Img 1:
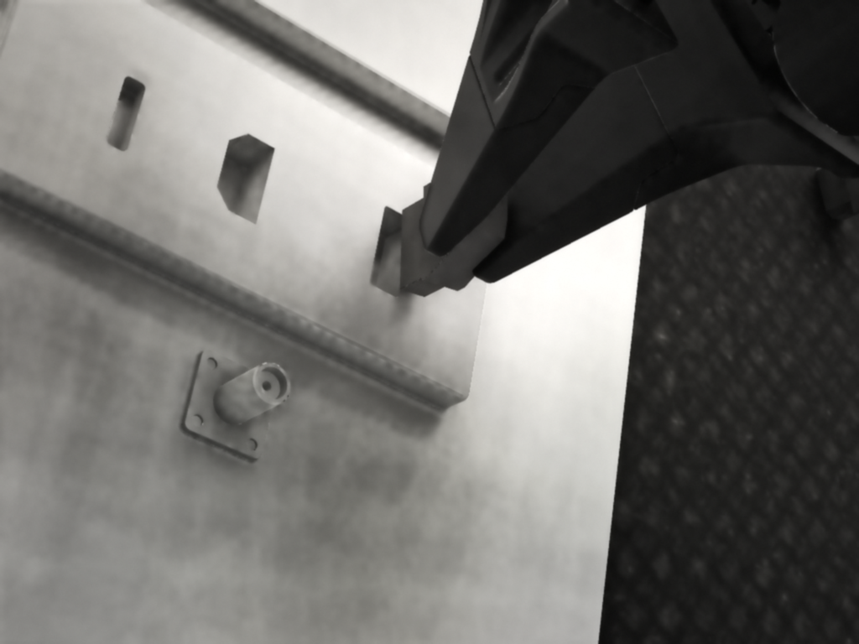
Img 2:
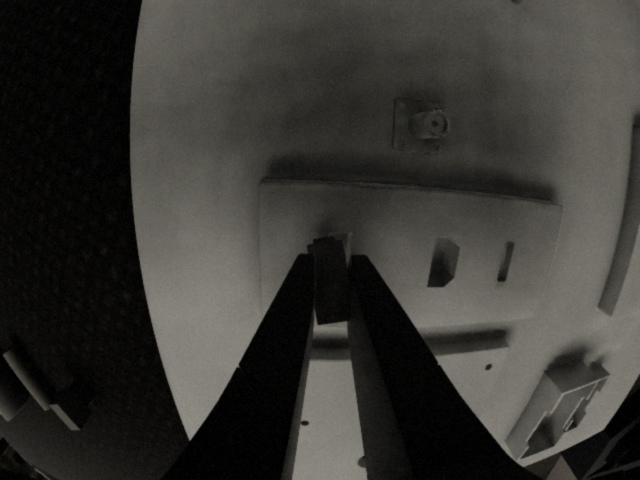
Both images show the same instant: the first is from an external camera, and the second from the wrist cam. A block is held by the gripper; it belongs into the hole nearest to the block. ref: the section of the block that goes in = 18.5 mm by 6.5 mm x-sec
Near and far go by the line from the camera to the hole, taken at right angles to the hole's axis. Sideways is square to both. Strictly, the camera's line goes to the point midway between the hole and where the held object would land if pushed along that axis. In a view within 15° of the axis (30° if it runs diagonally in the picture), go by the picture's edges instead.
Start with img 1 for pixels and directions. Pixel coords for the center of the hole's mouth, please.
(391, 251)

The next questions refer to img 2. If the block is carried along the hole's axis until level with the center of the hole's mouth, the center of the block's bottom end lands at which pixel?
(327, 262)

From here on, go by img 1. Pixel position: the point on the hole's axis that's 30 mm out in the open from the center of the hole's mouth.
(480, 200)

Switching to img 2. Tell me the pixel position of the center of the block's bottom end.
(327, 265)

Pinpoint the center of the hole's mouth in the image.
(338, 261)

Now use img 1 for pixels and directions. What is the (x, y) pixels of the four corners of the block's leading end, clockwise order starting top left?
(402, 209), (426, 218), (424, 297), (399, 289)

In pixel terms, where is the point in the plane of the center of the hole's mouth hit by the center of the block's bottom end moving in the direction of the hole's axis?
(405, 257)

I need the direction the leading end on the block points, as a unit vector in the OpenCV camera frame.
[-0.60, 0.29, 0.74]

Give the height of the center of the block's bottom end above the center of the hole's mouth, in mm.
2.8 mm

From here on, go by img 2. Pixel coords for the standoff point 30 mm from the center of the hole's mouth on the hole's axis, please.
(349, 309)

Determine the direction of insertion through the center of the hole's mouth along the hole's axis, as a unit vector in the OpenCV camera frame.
[-0.03, -0.30, 0.95]

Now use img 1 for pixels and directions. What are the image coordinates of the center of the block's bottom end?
(413, 253)

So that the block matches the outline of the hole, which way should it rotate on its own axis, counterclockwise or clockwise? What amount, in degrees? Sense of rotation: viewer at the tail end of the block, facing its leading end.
Clockwise, 10°

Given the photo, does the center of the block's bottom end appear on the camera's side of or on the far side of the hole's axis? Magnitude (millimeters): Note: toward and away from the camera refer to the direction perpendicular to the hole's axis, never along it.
Far side, 2.6 mm

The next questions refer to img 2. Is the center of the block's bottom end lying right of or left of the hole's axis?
Left

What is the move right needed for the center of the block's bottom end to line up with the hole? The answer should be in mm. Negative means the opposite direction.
3.6
